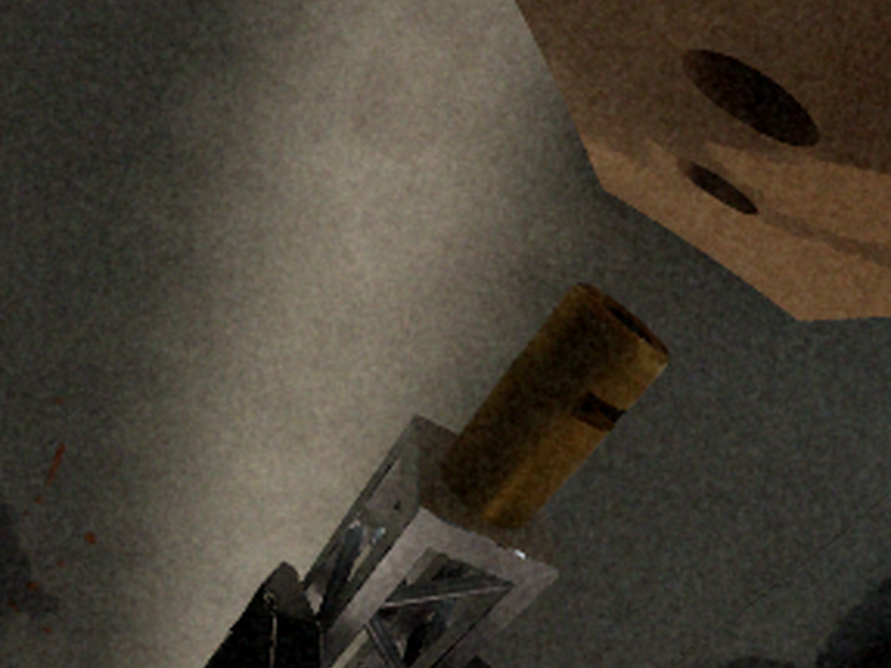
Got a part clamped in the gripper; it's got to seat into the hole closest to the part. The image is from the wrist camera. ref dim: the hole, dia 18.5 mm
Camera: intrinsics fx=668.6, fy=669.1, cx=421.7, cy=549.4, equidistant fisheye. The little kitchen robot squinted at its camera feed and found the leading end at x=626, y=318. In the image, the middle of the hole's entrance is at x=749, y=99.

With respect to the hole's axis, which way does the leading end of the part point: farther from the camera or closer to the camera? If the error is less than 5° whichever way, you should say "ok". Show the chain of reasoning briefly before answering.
If it were straight, the part would be seen about 90° from end-on
It's seen about 99° from end-on
Its back end leans 99 - 90 = 9° farther from the camera, so its leading end points closer to the camera
Answer: Closer

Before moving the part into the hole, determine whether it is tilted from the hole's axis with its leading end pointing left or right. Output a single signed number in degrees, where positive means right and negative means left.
6

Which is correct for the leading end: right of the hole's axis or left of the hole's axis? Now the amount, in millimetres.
1.6 mm right

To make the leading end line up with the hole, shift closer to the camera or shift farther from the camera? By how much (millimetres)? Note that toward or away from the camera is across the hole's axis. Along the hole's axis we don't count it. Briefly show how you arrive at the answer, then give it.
Leading end at x=626, y=318, hole at x=749, y=99
Gap along the axis ≈ 31.6 mm
Pushed straight in, it lands at x=758, y=110
Its miss has a component of 4.8 px farther from the camera
Scale that way ≈ 2.75 px/mm
Offset = 4.8 / 2.75 = 1.7 mm
Answer: 1.7 mm closer

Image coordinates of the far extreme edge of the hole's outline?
x=737, y=119

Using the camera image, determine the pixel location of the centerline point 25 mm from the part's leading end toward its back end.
x=507, y=462

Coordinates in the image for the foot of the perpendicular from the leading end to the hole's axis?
x=615, y=310
